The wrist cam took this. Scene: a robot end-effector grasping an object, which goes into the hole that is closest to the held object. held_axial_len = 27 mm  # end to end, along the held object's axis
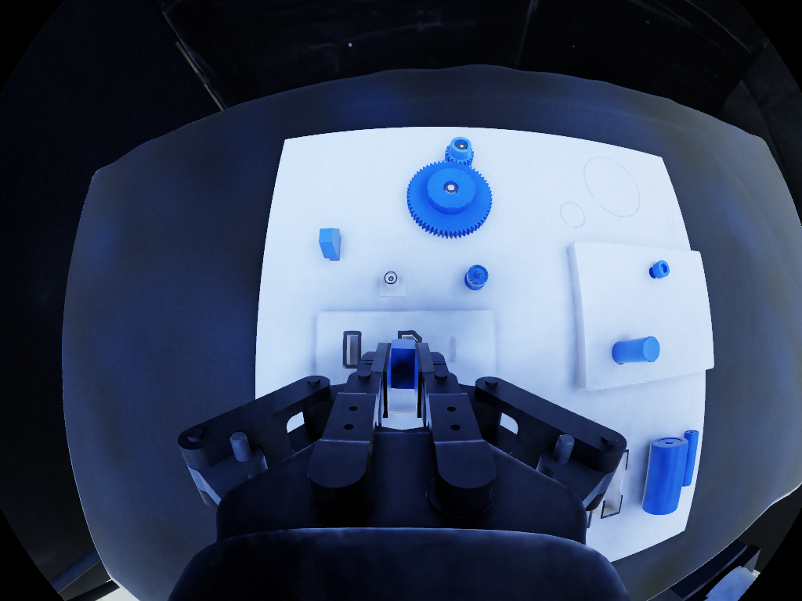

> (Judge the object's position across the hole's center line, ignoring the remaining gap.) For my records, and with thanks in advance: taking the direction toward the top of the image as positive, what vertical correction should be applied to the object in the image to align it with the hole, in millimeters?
+2.7 mm
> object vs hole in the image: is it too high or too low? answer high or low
low
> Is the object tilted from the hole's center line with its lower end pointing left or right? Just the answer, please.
Left
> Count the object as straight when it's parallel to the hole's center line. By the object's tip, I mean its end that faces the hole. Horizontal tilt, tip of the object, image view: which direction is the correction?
Right
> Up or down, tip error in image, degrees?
Up 19°
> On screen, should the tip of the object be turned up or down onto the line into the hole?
down
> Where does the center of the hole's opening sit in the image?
(409, 349)
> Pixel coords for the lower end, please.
(402, 352)
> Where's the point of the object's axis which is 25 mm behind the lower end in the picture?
(402, 367)
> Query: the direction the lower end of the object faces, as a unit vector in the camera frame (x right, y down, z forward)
[0.00, -0.13, 0.99]
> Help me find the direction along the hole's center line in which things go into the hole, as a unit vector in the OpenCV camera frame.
[0.06, 0.19, 0.98]
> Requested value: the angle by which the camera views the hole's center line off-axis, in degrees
3 deg
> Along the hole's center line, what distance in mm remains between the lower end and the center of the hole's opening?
Can't tell exactly when looking along the axis: probably 10 to 30 mm. A look from the side would help.
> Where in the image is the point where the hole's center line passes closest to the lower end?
(408, 348)
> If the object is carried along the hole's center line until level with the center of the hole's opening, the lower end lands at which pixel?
(404, 353)
